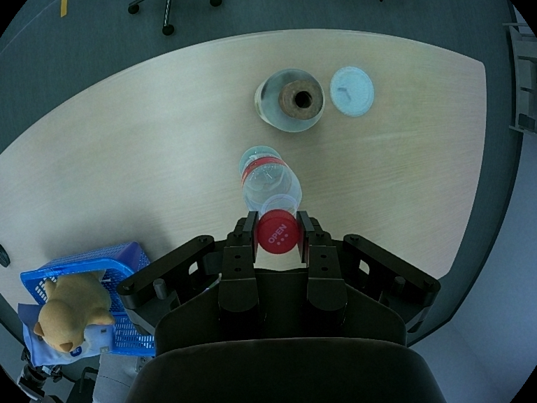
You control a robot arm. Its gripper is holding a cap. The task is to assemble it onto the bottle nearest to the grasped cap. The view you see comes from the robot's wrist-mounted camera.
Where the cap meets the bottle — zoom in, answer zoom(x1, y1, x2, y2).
zoom(220, 160, 320, 260)
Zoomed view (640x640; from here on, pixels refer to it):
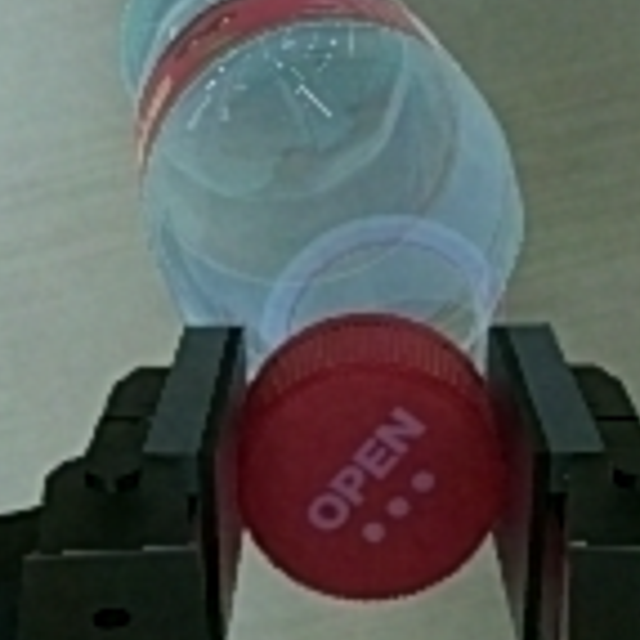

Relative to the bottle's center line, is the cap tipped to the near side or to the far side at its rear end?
near side

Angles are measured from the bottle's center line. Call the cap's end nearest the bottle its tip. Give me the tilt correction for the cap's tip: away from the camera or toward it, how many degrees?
Toward the camera, 12°

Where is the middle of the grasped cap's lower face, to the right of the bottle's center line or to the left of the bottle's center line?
left

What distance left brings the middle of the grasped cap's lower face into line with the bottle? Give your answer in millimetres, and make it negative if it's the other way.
-6

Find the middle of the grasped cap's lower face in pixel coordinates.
[367, 432]

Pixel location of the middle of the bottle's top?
[385, 333]

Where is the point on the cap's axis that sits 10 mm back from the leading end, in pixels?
[369, 470]

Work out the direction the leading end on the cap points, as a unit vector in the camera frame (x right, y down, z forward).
[0.02, -0.29, 0.96]

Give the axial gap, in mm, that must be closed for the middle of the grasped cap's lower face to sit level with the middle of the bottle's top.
23 mm

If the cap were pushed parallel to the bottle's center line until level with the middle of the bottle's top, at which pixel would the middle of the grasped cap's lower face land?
[333, 337]

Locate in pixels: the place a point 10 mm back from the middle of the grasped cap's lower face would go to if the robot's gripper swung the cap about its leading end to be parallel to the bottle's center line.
[385, 482]
